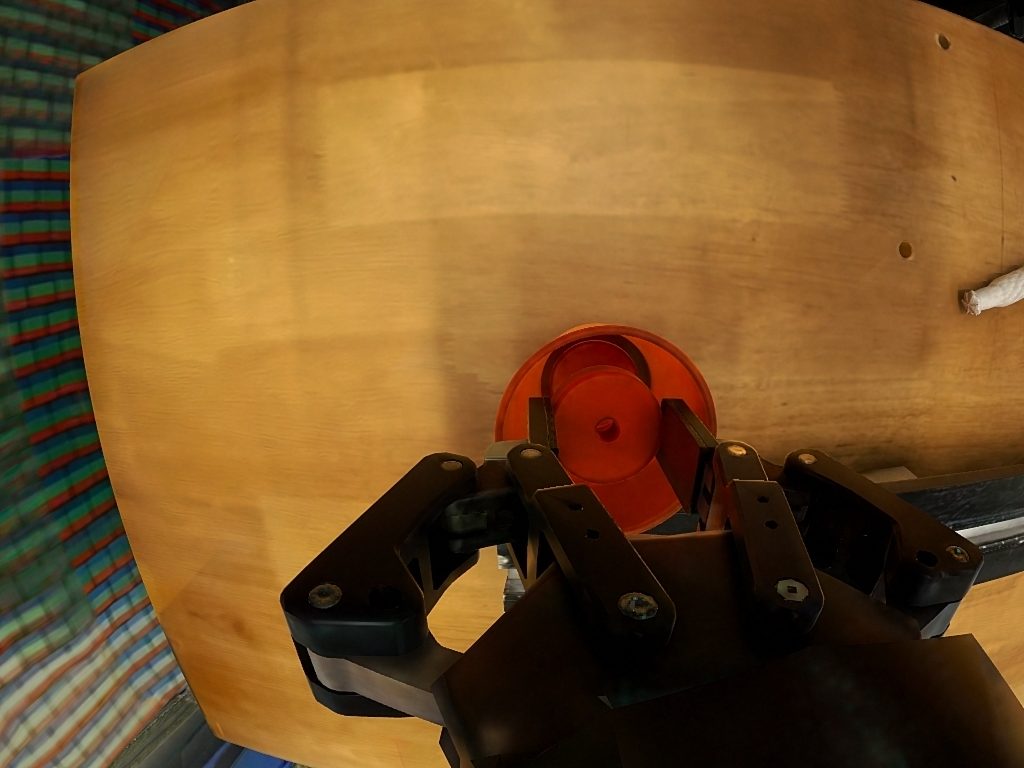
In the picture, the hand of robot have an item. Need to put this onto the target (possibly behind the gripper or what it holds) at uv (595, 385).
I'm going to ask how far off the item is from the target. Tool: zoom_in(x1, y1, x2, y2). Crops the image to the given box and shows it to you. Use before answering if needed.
zoom_in(490, 300, 690, 500)
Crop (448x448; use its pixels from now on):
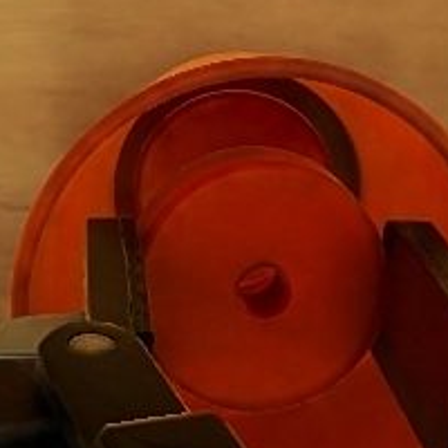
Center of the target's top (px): [235, 190]
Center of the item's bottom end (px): [250, 270]
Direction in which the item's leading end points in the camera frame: [-0.01, -0.18, 0.98]
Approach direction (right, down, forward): [0.11, -0.25, 0.96]
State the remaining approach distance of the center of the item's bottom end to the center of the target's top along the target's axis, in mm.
Unclear from nearly end-on: roughly 40 to 63 mm. A side view would help.
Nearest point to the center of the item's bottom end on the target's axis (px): [246, 266]
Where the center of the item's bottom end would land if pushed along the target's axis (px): [238, 193]
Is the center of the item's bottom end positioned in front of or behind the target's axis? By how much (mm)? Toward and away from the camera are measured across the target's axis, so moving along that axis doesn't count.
1 mm behind
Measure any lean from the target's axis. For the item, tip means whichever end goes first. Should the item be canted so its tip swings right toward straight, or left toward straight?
Right
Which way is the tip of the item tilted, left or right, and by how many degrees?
Left, 8 degrees
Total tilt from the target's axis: 8°
